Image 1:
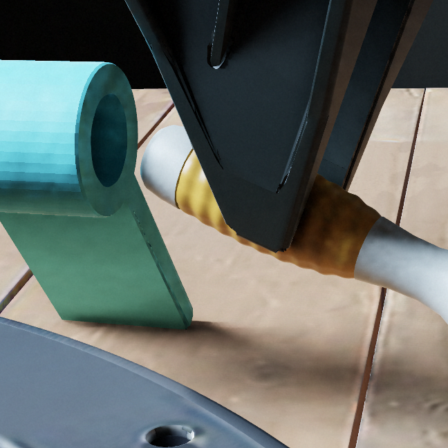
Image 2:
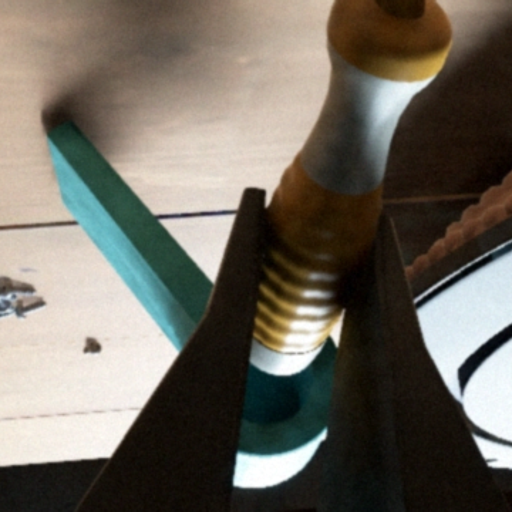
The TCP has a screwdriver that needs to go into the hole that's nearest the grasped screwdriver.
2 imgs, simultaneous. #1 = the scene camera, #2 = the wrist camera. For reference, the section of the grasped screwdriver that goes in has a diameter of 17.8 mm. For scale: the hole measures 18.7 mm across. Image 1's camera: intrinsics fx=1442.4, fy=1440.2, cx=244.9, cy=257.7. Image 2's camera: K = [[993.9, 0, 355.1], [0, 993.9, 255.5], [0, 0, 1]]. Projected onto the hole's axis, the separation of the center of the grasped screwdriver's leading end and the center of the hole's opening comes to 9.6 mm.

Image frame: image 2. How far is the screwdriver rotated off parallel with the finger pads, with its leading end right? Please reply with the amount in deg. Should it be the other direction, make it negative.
1

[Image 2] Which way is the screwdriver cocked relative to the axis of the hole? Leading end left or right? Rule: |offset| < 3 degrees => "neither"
neither

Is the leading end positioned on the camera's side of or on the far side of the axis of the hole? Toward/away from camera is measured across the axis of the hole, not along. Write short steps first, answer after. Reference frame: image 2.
Image 2: leading end at (275, 350), hole at (265, 376)
Image 1: leading end at (152, 153), hole at (109, 140)
Let g be the gap along the axis, d the offset away from image 2's camera, and s the offset to the right in image 2
s ≈ 0.5 mm
In image 2 it looks 4.9 mm out along the axis: 0.29 g + 0.96 d = 4.9
In image 1 it looks 8.6 mm out along the axis: 0.92 g - 0.01 d - 0.39 s = 8.6
Solving: g = 9.6 mm, d = 2.2 mm
Answer: far side

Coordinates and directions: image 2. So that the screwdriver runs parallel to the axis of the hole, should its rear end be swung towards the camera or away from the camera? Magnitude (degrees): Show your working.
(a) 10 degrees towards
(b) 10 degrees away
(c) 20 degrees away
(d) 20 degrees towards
If it were straight, the screwdriver would be seen about 18° from end-on
It's seen about 38° from end-on
Its rear end leans 38 - 18 = 20° away from the camera, so its leading end points towards the camera
Answer: d

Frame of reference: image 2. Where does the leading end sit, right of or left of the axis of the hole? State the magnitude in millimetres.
right, 0.5 mm
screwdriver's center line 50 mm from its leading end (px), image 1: (379, 252)
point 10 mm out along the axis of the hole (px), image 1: (156, 142)
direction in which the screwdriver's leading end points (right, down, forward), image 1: [-0.87, -0.39, 0.31]
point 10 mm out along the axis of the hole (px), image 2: (269, 360)
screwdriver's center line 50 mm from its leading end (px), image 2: (345, 154)
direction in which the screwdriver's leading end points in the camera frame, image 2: [-0.27, 0.65, 0.71]
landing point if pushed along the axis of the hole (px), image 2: (270, 365)
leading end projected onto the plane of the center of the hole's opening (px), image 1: (108, 151)

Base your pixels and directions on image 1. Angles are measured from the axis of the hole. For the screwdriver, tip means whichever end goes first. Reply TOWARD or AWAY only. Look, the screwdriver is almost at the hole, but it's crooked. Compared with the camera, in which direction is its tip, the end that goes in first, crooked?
AWAY

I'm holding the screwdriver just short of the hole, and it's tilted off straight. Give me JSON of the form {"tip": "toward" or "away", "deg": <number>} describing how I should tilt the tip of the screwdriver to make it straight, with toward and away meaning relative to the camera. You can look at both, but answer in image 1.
{"tip": "toward", "deg": 3}
